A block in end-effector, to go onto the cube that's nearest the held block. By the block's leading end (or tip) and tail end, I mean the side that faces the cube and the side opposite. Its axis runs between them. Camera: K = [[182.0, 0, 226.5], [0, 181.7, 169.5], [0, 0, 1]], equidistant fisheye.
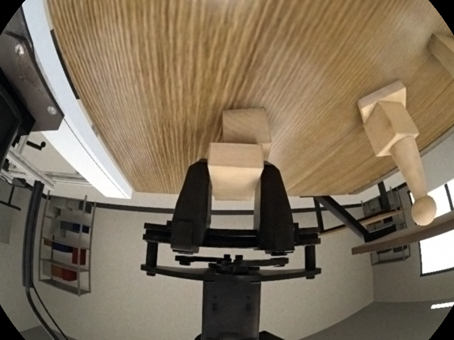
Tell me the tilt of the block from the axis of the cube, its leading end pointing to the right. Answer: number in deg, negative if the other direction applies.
+4
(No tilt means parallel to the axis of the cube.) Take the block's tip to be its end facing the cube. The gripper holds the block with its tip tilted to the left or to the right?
The tip is tilted to the right.
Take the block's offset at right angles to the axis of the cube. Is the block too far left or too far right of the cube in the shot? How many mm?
Left, 9.6 mm
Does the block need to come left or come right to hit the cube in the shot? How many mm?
Right, 9.6 mm
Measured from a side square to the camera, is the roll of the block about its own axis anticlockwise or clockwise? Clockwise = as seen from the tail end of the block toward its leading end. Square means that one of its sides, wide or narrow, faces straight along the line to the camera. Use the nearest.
clockwise
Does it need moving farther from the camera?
No.
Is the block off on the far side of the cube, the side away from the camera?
Yes
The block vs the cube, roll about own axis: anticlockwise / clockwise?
clockwise
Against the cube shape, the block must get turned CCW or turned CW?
CCW
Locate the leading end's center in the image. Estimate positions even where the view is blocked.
x=234, y=167
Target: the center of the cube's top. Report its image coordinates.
x=247, y=157
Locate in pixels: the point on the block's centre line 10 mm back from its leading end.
x=233, y=181
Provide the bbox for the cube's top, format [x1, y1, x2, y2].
[223, 142, 272, 168]
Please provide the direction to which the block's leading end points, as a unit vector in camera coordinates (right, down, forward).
[0.03, -0.90, 0.43]
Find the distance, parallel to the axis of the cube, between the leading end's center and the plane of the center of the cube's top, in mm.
4.8 mm
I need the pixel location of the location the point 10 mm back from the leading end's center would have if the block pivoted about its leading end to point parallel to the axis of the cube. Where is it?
x=235, y=181
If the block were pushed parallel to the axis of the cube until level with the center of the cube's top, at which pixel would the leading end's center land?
x=233, y=161
